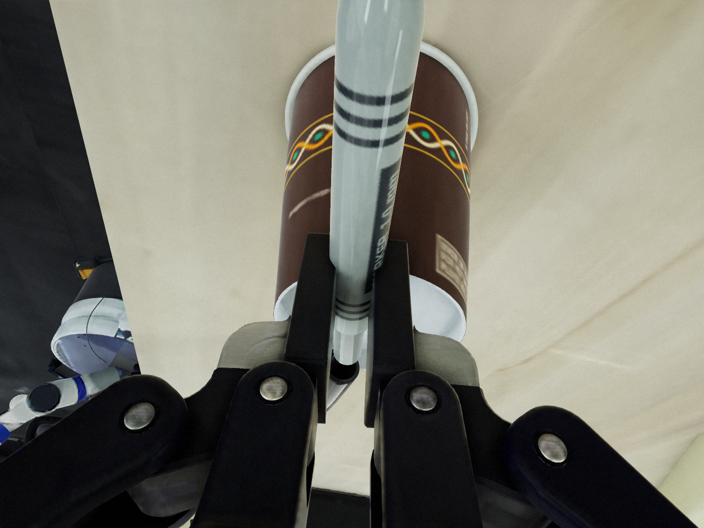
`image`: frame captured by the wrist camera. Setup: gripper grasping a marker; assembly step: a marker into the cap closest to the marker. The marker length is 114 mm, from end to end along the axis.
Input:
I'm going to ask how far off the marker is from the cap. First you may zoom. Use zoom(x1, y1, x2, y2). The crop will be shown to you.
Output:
zoom(320, 300, 420, 400)
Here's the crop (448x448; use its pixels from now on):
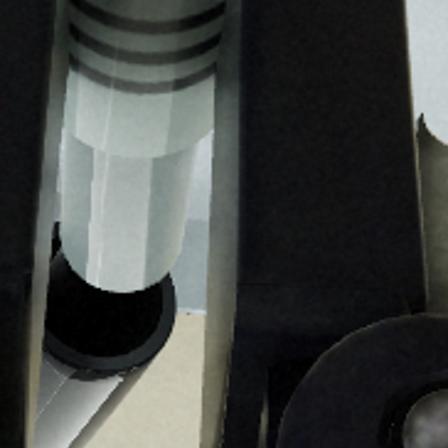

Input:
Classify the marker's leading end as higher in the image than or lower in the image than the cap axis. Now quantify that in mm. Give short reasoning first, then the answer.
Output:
Leading end at (121, 233), cap at (97, 291)
Gap along the axis ≈ 6.5 mm
Pushed straight in, it lands at (96, 270)
Its miss has a component of 20.1 px up in the image
Scale that way ≈ 12.33 px/mm
Offset = 20.1 / 12.33 = 1.6 mm
Final answer: 1.6 mm higher

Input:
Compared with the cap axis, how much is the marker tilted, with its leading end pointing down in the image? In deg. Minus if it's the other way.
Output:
-4

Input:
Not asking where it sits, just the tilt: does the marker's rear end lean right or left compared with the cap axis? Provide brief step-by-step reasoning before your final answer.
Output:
Leading end at (121, 233)
30 mm back along its center line: (140, 39)
If it were straight, that would be at (266, 20)
The difference has a component of 122.4 px left
At about 15.81 px/mm, that's 122.4 / 15.81 = 7.7 mm
Its rear end leans asin(7.7 / 30) = 15° that way, so its leading end points right
Final answer: Left

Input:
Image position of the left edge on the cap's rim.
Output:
(30, 282)

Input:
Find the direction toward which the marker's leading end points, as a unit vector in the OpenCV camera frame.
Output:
[-0.05, 0.56, 0.83]
